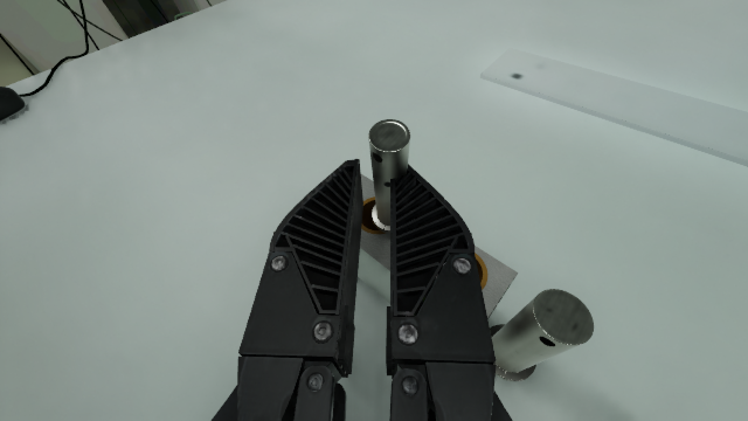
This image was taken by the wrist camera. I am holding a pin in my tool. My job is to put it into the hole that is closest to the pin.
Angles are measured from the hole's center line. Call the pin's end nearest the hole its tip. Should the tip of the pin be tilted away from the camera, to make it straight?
No
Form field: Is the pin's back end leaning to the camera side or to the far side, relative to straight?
The back end leans 11° to the camera side.
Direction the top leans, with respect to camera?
Toward the camera.
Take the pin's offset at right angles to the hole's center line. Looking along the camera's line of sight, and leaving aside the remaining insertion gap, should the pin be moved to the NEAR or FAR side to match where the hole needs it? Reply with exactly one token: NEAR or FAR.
FAR
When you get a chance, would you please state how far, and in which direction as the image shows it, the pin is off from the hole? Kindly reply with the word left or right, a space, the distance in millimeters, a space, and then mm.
right 6.1 mm
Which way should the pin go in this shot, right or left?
It should go left.
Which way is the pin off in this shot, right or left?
It's off to the right.
